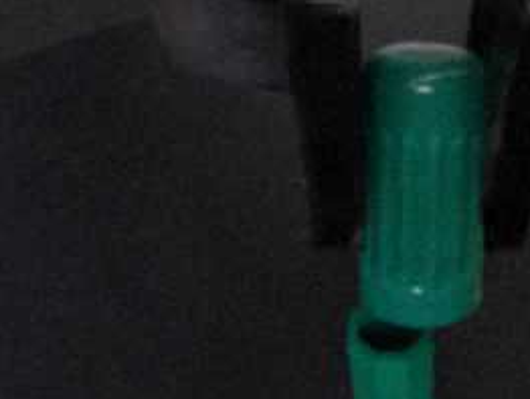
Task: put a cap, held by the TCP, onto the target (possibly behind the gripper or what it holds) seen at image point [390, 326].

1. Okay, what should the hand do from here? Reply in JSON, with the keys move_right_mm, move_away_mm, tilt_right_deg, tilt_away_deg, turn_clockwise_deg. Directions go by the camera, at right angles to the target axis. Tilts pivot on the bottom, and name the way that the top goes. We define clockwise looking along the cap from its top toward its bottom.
{"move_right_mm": -4.5, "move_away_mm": -2.9, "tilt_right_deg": -1, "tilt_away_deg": -15, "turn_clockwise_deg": 0}
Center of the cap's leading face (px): (421, 295)
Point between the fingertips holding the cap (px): (416, 194)
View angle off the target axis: 41°
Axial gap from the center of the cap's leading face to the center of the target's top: 3 mm
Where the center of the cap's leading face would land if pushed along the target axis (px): (421, 310)
